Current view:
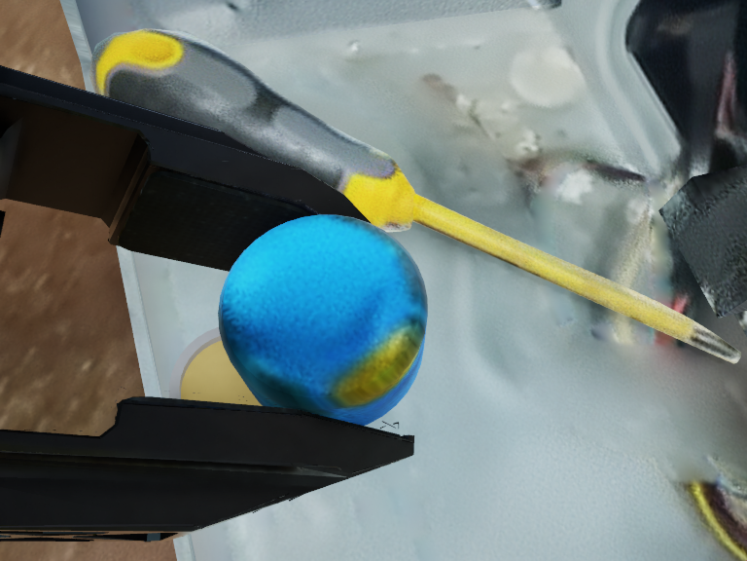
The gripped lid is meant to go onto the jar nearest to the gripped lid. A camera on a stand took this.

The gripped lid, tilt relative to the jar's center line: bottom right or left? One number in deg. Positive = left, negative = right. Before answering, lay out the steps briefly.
Bottom at [331, 341]
10 mm back along its center line: [326, 321]
If it were straight, that would be at [336, 320]
The difference has a component of 10.2 px left
At about 5.98 px/mm, that's 10.2 / 5.98 = 1.7 mm
Its upper end leans asin(1.7 / 10) = 10° that way, so its bottom points right
Final answer: -10

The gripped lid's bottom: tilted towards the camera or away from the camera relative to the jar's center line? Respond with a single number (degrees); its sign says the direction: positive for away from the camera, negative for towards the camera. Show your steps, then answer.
Bottom at [331, 341]
10 mm back along its center line: [326, 321]
If it were straight, that would be at [336, 320]
The difference has a component of 1.1 px towards the camera
At about 5.55 px/mm, that's 1.1 / 5.55 = 0.2 mm
Its upper end leans asin(0.2 / 10) = 1° that way, so its bottom points away from the camera
Final answer: 1

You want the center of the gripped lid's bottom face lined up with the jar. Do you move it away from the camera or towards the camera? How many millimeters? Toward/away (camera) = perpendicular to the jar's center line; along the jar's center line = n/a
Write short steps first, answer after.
Bottom at [331, 341], jar at [238, 385]
Gap along the axis ≈ 20.3 mm
Pushed straight on, it lands at [322, 375]
Its miss has a component of 15.2 px away from the camera
Scale that way ≈ 4.74 px/mm
Offset = 15.2 / 4.74 = 3.2 mm
Final answer: towards, 3.2 mm

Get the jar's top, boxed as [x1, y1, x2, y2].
[169, 324, 304, 453]

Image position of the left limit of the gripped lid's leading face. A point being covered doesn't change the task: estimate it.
[239, 340]

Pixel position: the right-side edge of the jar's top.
[305, 390]

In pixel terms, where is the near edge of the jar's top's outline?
[230, 454]

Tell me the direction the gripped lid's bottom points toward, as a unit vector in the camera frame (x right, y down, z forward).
[0.03, 0.42, 0.91]
